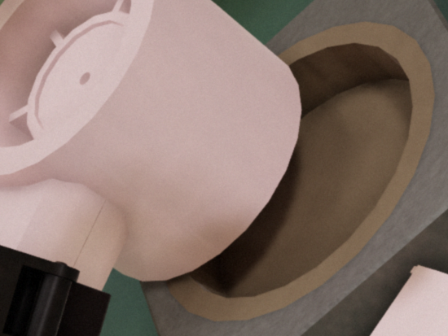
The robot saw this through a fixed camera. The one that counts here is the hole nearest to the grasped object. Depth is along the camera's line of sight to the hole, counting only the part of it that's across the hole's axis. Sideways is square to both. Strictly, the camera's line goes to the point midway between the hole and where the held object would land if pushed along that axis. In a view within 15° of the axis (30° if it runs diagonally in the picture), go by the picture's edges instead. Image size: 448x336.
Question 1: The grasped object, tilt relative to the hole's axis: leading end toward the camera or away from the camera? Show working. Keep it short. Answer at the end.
If it were straight, the grasped object would be seen about 58° from end-on
It's seen about 56° from end-on
Its tail end leans 58 - 56 = 2° toward the camera, so its leading end points away from the camera
So: away
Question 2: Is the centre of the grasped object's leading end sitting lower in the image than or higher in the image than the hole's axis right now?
lower
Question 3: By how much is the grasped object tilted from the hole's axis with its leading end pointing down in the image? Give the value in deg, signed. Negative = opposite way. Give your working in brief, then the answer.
Leading end at (198, 163)
30 mm back along its center line: (107, 95)
If it were straight, that would be at (107, 90)
The difference has a component of 4.2 px down in the image
At about 4.59 px/mm, that's 4.2 / 4.59 = 0.9 mm
Its tail end leans asin(0.9 / 30) = 2° that way, so its leading end points up in the image
So: -2
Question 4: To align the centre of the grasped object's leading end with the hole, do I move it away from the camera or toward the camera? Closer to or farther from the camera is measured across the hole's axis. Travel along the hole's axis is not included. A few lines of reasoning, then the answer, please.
Leading end at (198, 163), hole at (291, 167)
Gap along the axis ≈ 3.4 mm
Pushed straight in, it lands at (208, 171)
Its miss has a component of 61.8 px away from the camera
Scale that way ≈ 2.49 px/mm
Offset = 61.8 / 2.49 = 24.8 mm
So: toward
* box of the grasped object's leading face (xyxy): [100, 50, 301, 281]
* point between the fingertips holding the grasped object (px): (25, 320)
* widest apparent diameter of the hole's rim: 301 px
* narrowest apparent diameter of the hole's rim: 169 px
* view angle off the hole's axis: 56 degrees
